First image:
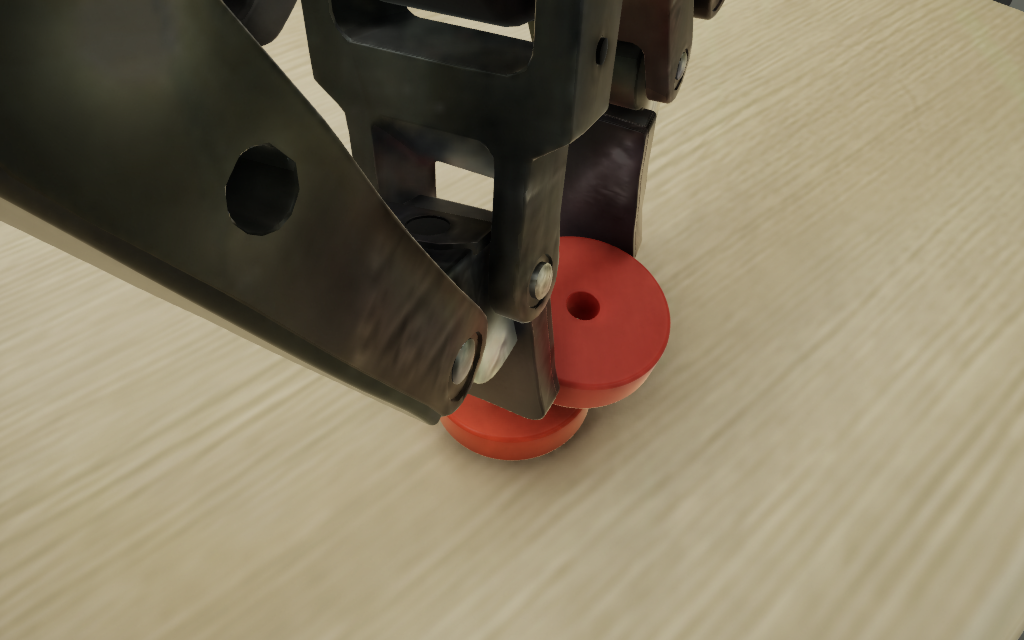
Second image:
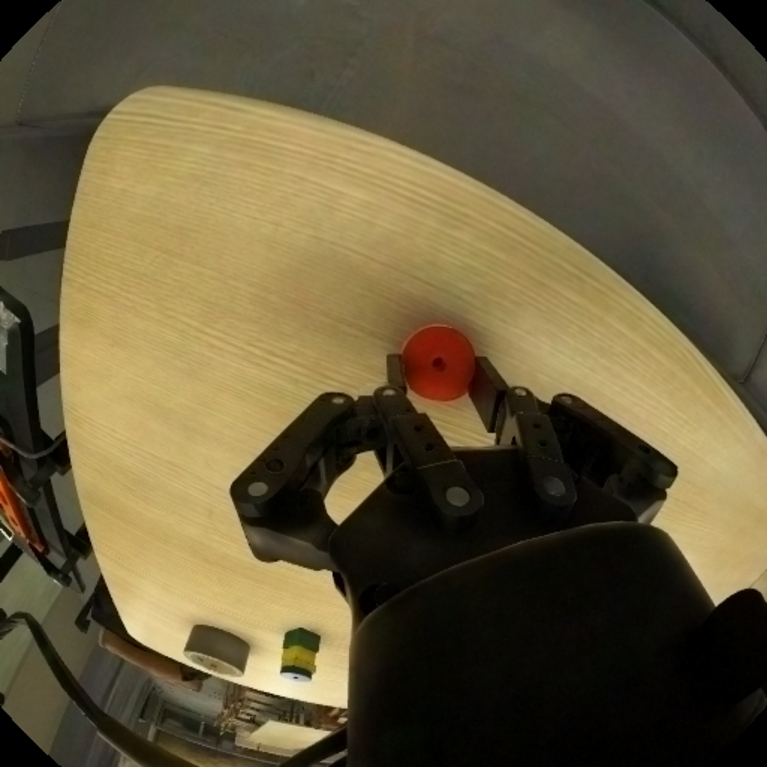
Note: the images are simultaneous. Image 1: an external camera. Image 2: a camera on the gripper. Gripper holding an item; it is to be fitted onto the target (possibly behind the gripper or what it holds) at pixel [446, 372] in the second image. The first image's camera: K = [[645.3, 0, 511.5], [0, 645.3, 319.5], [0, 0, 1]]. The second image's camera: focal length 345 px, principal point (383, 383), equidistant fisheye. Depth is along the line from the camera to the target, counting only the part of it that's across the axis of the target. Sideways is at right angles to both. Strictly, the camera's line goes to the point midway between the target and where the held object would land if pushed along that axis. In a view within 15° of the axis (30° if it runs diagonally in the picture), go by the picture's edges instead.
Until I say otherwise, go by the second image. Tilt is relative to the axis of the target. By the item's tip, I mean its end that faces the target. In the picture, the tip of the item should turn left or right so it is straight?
right

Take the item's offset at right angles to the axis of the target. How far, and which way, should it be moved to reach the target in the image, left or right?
2.9 mm right

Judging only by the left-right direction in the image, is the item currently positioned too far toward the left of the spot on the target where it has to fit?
Yes

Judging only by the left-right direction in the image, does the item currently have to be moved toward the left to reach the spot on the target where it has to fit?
No

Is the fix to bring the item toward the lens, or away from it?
Away from the lens, 12.8 mm.

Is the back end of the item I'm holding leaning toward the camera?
Yes.

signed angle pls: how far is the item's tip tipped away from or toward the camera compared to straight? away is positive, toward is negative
+8°

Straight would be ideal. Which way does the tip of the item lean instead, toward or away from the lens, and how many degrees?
Away from the lens, 8°
